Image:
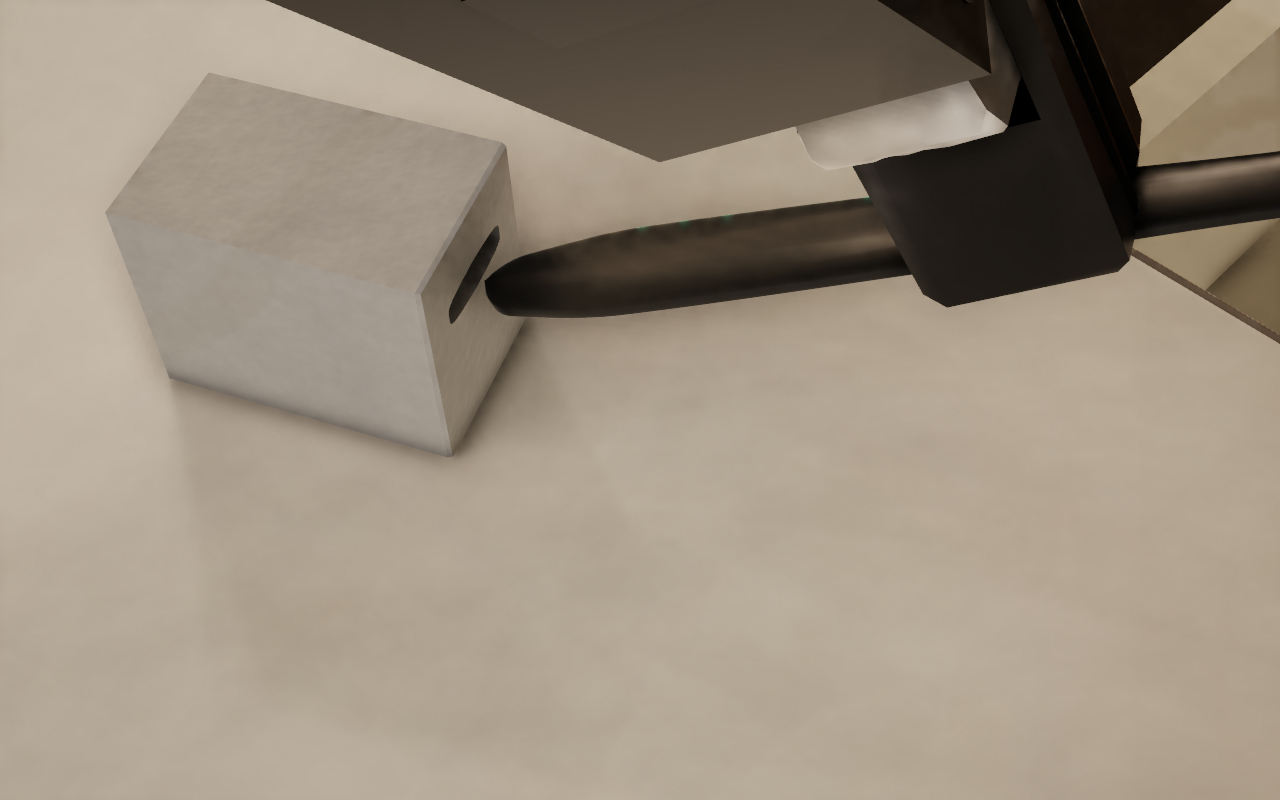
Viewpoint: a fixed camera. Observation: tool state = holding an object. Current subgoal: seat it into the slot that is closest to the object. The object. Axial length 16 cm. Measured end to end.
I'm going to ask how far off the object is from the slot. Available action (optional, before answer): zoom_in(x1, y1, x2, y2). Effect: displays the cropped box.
zoom_in(400, 70, 940, 610)
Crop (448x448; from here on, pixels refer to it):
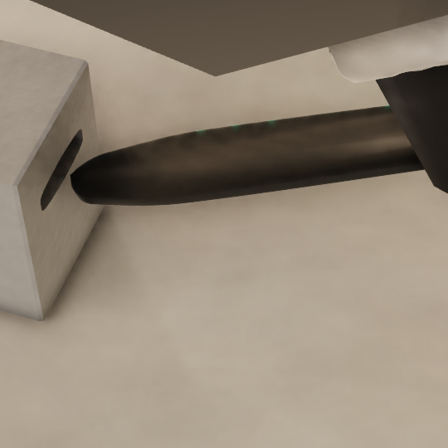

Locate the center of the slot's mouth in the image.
(62, 169)

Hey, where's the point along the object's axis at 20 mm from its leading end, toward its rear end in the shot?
(200, 164)

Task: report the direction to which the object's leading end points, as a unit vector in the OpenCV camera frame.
[-0.89, 0.09, 0.45]

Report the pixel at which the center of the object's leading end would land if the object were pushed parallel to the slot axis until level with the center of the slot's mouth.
(63, 179)

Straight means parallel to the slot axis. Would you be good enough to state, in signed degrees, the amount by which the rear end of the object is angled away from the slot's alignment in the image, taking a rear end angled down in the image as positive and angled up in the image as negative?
-19°

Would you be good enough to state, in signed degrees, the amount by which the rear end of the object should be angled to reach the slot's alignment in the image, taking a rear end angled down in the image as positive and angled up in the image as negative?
+19°

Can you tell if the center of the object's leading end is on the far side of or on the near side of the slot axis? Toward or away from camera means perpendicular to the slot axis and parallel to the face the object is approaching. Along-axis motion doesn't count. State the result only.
far side

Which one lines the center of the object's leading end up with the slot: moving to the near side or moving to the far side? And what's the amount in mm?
1 mm to the near side

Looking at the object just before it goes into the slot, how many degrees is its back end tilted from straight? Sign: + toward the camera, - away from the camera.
+14°

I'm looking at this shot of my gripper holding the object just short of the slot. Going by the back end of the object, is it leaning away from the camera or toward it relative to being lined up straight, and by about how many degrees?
Toward the camera, 14°

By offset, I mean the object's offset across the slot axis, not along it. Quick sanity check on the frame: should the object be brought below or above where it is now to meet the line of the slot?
Above

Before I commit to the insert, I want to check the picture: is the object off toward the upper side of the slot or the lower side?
It's off toward the lower side in the picture.
